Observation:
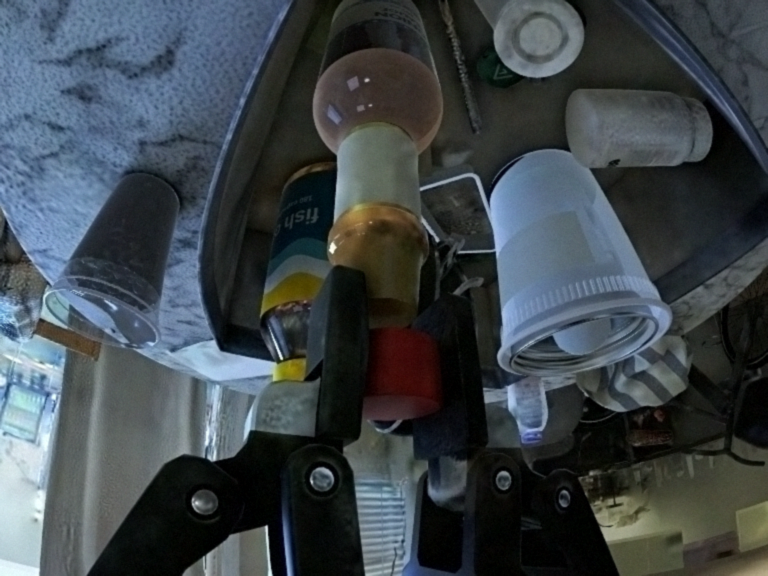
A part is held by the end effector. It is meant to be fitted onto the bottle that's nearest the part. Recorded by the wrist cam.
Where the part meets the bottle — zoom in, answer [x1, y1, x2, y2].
[270, 270, 430, 430]
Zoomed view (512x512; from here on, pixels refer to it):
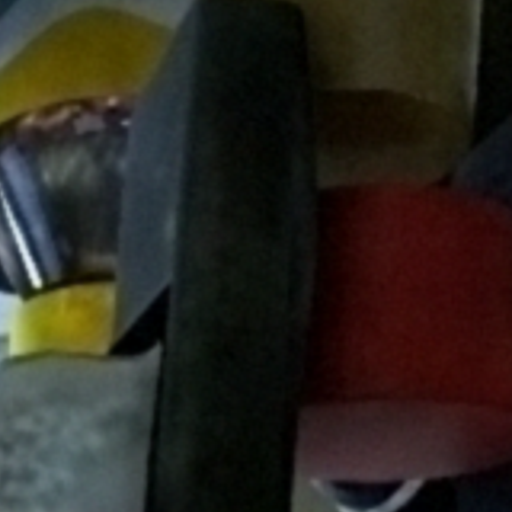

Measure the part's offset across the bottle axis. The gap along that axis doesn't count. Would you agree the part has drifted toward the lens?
No

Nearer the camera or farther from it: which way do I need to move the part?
Nearer the camera.

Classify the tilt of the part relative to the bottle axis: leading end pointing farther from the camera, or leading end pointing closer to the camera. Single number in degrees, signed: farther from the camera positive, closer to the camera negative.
1

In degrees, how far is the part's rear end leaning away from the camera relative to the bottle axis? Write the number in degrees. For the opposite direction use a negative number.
-1
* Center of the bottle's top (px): (349, 149)
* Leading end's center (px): (375, 252)
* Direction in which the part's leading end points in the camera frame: [-0.01, -0.85, 0.53]
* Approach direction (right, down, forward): [-0.02, -0.86, 0.51]
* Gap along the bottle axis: 7.1 mm
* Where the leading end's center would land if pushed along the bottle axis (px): (373, 164)
